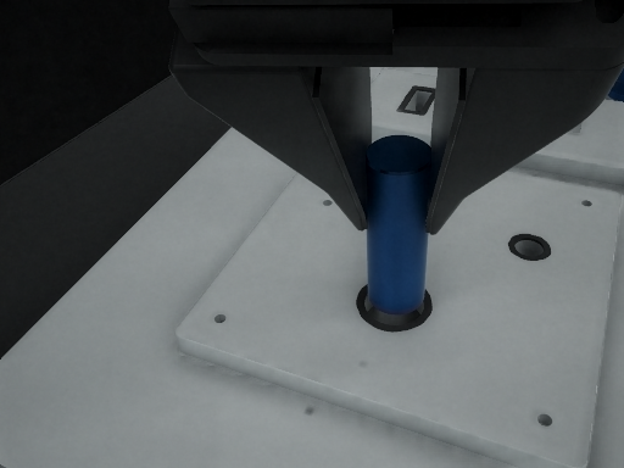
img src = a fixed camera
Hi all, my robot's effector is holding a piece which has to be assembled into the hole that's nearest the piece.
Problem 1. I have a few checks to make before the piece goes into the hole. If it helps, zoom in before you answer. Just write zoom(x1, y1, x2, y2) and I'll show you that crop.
zoom(250, 120, 540, 410)
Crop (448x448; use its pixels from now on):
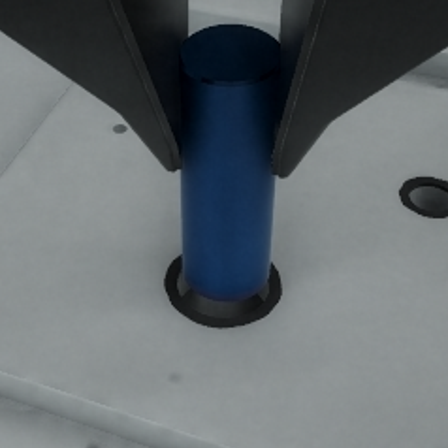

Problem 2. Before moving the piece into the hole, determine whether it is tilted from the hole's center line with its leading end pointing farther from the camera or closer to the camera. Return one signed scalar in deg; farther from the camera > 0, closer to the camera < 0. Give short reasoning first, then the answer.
If it were straight, the piece would be seen about 44° from end-on
It's seen about 42° from end-on
Its top leans 44 - 42 = 2° closer to the camera, so its leading end points farther from the camera
Answer: +2

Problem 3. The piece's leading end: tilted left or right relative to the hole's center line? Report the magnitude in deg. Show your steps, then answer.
Leading end at (225, 270)
30 mm back along its center line: (228, 149)
If it were straight, that would be at (230, 144)
The difference has a component of 2.4 px left
At about 6.06 px/mm, that's 2.4 / 6.06 = 0.4 mm
Its top leans asin(0.4 / 30) = 1° that way, so its leading end points right
Answer: Right, 1°

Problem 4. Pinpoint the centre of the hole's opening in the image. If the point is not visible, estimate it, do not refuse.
(223, 283)

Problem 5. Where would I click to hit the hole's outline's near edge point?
(221, 318)

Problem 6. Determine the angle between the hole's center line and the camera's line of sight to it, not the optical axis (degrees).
44°

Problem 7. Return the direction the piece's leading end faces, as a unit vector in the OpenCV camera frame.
[0.08, 0.73, 0.68]

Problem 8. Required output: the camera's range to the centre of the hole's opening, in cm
18.6 cm

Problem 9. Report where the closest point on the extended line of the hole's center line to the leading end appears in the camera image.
(223, 273)

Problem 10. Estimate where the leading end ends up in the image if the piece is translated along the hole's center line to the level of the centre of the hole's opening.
(225, 280)
